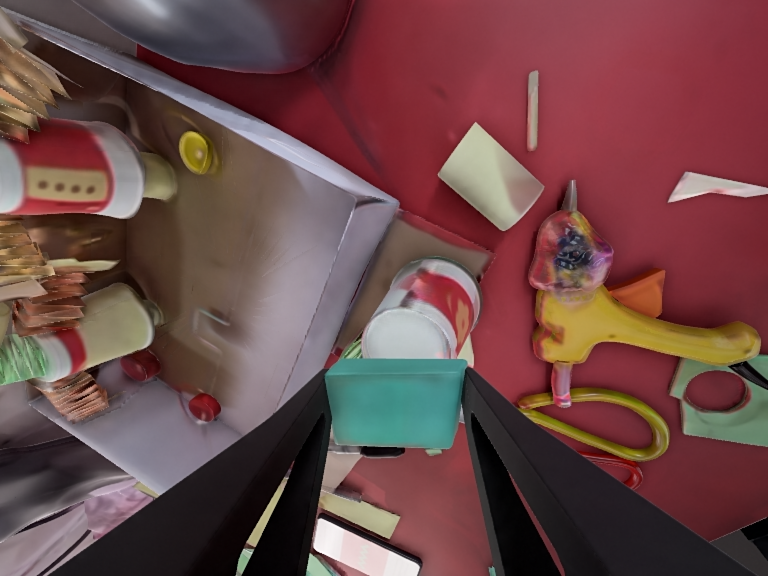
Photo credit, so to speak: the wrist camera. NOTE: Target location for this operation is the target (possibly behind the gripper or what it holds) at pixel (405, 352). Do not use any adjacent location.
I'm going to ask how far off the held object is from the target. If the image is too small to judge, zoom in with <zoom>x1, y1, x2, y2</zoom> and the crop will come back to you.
<zoom>300, 170, 610, 480</zoom>
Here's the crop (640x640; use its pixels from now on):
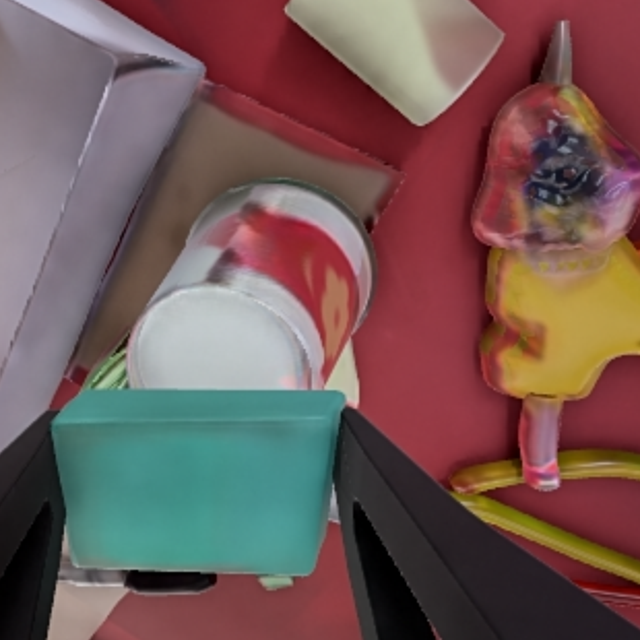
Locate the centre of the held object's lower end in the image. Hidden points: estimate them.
[208, 468]
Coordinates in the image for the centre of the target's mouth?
[217, 377]
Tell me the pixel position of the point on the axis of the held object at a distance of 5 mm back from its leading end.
[209, 491]
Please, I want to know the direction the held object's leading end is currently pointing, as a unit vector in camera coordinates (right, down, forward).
[0.04, -0.49, 0.87]
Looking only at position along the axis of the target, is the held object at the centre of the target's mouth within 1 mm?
no
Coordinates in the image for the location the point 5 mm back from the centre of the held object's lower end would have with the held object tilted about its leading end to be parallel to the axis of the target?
[202, 487]
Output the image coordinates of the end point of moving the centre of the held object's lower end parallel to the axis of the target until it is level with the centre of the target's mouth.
[250, 343]
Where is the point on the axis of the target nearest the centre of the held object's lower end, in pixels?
[166, 507]
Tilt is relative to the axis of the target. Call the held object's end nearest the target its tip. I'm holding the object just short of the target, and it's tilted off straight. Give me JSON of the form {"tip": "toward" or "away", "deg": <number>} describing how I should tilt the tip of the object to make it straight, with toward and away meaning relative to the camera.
{"tip": "away", "deg": 4.8}
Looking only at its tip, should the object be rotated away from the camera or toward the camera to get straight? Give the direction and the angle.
Away from the camera, 4.8°
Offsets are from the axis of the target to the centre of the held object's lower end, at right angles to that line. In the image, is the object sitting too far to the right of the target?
Yes
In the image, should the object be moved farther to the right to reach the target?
No
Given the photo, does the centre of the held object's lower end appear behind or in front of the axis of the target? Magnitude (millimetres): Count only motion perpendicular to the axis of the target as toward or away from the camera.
in front, 13.4 mm
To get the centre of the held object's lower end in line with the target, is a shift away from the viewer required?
yes
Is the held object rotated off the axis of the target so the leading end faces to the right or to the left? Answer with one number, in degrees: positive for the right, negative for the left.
-15.8
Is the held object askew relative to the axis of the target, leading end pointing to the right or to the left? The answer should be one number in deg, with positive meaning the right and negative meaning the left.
-15.8
